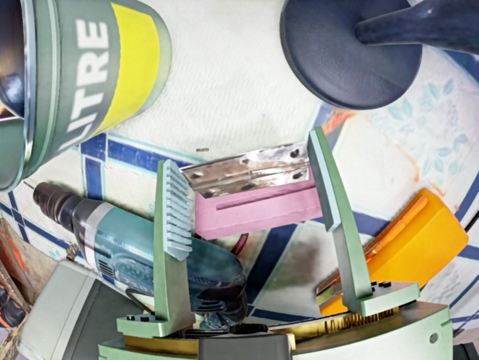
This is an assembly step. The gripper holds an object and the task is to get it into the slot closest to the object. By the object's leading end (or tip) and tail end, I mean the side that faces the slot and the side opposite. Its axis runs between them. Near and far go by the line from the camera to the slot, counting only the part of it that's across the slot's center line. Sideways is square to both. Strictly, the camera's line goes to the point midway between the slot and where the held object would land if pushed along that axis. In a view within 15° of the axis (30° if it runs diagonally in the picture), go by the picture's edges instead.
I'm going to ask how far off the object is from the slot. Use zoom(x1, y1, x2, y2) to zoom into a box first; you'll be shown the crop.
zoom(170, 90, 380, 300)
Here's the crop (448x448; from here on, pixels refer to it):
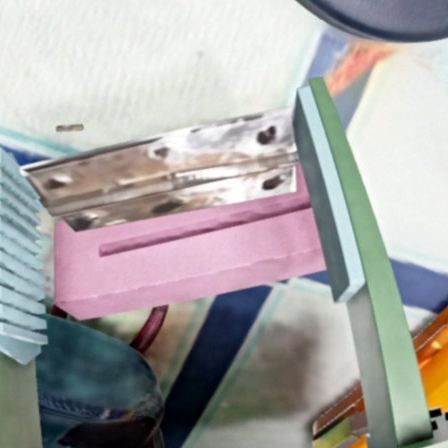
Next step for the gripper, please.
Swing the object's tail end 5 degrees left and 3 degrees away from the camera, pivoting on its leading end. Move the object 2.7 mm right. Then slide it straight in.
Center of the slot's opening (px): [201, 227]
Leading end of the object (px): [183, 211]
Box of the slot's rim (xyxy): [98, 197, 312, 255]
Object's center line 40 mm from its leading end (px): [158, 135]
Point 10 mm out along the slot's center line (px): [194, 214]
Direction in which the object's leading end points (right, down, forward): [0.21, 0.49, 0.85]
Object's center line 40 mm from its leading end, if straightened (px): [140, 136]
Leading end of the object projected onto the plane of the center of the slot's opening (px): [194, 231]
